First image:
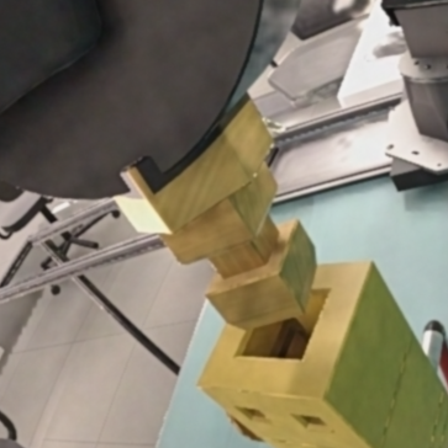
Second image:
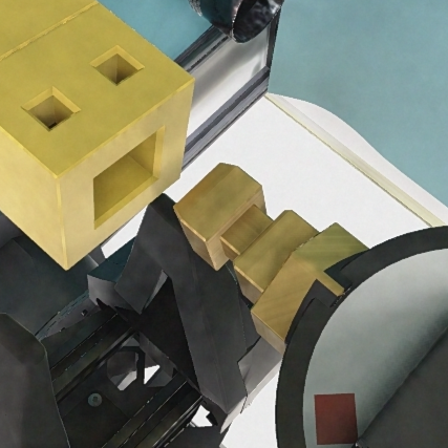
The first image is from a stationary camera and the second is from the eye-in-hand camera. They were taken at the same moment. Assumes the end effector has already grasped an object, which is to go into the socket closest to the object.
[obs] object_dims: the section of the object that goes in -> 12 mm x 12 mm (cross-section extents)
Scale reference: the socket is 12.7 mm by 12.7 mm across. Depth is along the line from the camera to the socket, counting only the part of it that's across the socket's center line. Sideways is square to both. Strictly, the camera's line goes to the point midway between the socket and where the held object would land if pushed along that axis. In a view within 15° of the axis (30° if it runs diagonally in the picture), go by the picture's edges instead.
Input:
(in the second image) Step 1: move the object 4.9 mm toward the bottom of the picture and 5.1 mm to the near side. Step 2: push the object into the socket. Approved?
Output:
No. Swing the object's back end 7.4 degrees to the far side, pivoting on its leading end. Roll it 15.1 degrees clockwise, as seen from its back end. Then make that move, and push it straight in.
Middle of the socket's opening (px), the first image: (281, 323)
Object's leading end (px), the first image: (281, 298)
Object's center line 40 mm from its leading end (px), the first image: (120, 46)
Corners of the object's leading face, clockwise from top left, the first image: (259, 283), (321, 264), (308, 316), (241, 335)
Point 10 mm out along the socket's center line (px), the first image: (249, 284)
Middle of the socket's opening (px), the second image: (128, 178)
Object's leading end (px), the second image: (201, 197)
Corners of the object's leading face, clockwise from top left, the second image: (169, 206), (221, 157), (230, 190), (182, 236)
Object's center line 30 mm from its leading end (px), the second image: (348, 323)
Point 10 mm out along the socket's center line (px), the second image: (177, 219)
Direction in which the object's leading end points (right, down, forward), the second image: [-0.73, -0.60, 0.33]
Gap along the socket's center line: 9.1 mm
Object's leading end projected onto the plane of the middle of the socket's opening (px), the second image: (159, 162)
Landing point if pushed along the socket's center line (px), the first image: (311, 335)
